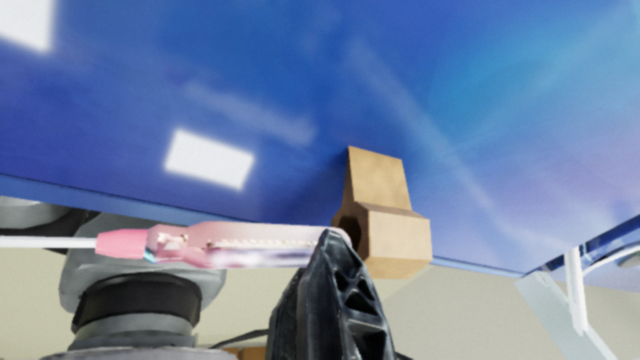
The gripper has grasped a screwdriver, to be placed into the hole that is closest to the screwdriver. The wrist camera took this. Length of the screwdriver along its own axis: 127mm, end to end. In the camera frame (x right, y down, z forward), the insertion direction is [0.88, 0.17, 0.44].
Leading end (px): (343, 247)
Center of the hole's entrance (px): (347, 235)
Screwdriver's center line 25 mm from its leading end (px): (296, 246)
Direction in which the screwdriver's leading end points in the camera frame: [0.82, 0.15, 0.56]
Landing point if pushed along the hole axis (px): (346, 247)
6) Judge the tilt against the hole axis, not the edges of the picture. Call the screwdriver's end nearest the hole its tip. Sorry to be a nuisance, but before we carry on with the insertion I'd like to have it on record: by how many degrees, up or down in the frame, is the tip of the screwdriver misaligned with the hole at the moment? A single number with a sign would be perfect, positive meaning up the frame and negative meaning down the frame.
+2°
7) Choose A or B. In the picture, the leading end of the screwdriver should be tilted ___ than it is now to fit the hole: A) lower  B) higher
A
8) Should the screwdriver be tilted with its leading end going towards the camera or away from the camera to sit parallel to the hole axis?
Towards
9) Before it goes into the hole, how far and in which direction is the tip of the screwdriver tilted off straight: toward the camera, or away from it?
8° away from the camera
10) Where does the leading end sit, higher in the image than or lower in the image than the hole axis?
Lower
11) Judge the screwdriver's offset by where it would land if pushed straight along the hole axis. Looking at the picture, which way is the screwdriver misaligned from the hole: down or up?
Down
